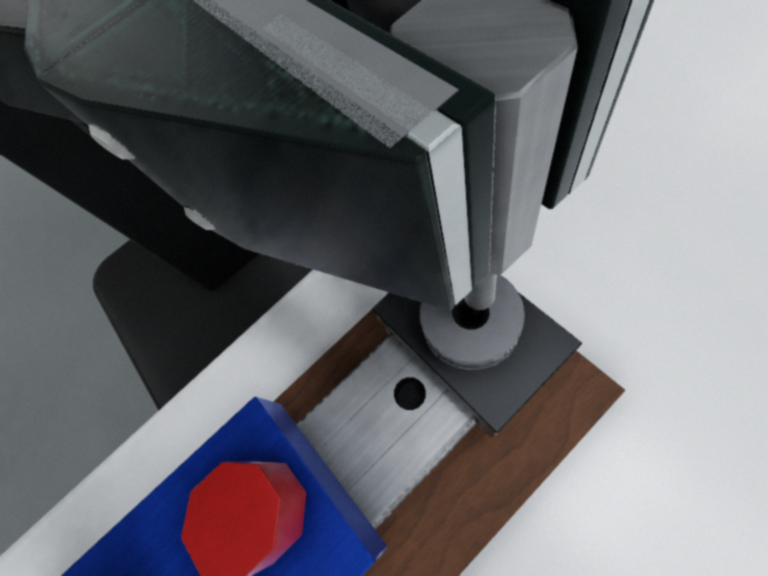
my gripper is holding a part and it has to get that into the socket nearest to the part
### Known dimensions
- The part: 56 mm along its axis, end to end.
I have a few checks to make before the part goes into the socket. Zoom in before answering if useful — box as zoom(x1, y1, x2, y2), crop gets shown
zoom(420, 260, 520, 360)
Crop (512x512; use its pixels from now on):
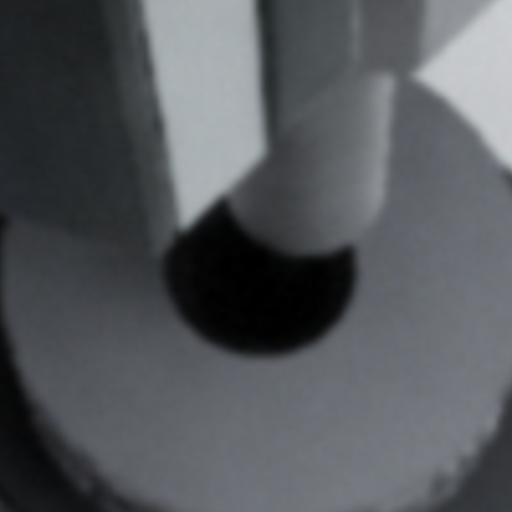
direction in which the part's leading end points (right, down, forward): [0.22, 0.39, 0.90]
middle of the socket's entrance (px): (259, 266)
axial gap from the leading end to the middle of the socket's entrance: 13 mm
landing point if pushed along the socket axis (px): (295, 294)
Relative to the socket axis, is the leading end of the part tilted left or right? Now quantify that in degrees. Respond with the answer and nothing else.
right, 2°
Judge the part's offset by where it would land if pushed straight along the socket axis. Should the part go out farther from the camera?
Yes
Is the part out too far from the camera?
No
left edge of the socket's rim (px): (178, 260)
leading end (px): (304, 192)
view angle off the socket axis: 19°
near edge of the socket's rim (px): (254, 343)
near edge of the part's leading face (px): (300, 263)
